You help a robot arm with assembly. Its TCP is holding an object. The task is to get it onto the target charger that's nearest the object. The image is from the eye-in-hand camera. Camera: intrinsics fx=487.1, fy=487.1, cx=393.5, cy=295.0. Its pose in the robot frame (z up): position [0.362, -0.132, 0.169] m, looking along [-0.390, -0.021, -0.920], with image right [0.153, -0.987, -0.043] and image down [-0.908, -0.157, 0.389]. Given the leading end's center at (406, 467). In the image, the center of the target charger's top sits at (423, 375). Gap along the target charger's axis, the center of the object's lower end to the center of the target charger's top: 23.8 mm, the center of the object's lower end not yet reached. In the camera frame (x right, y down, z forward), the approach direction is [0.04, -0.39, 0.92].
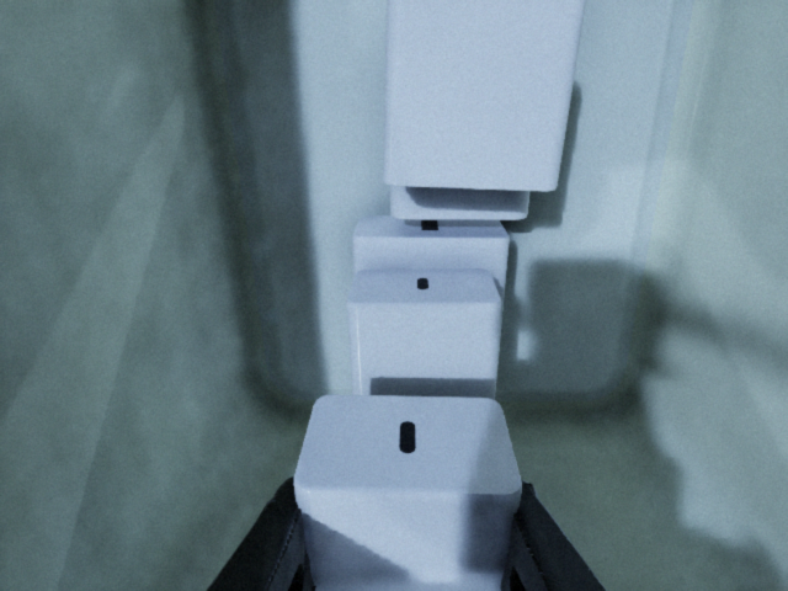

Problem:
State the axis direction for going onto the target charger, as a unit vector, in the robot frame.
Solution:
[0.00, 0.00, -1.00]
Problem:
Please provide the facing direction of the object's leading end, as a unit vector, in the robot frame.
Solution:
[0.05, 0.02, -1.00]
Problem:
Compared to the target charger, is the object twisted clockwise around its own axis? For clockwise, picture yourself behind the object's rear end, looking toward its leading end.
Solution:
yes
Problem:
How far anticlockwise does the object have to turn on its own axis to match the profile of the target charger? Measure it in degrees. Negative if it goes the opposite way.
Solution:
2
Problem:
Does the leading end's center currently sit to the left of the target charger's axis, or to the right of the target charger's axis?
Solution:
left
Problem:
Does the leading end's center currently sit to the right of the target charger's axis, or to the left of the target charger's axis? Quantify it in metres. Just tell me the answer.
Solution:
left, 0.0042 m
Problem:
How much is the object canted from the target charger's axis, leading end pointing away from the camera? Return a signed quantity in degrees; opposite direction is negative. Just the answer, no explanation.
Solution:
-3
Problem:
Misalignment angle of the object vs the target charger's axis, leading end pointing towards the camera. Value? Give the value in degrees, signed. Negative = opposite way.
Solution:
3
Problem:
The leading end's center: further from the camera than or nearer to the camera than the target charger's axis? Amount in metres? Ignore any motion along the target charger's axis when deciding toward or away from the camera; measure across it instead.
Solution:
further, 0.0098 m
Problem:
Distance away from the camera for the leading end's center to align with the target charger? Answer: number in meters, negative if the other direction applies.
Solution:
-0.0098
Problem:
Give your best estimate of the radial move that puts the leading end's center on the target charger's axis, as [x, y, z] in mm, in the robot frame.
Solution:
[10.3, -2.5, 0.0]
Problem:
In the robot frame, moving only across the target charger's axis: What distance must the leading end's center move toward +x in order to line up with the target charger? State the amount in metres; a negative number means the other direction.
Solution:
0.0103
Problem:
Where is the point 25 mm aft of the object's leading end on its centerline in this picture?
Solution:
(405, 569)
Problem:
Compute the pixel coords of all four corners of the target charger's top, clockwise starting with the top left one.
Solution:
(347, 303), (500, 302), (490, 440), (356, 439)
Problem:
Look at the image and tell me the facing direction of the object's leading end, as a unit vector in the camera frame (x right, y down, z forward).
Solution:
[0.03, -0.44, 0.90]
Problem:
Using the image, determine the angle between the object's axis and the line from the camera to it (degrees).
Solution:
46 degrees
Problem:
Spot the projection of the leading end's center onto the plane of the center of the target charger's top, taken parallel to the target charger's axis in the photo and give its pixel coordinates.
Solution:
(407, 405)
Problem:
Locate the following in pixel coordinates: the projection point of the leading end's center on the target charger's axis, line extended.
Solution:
(424, 433)
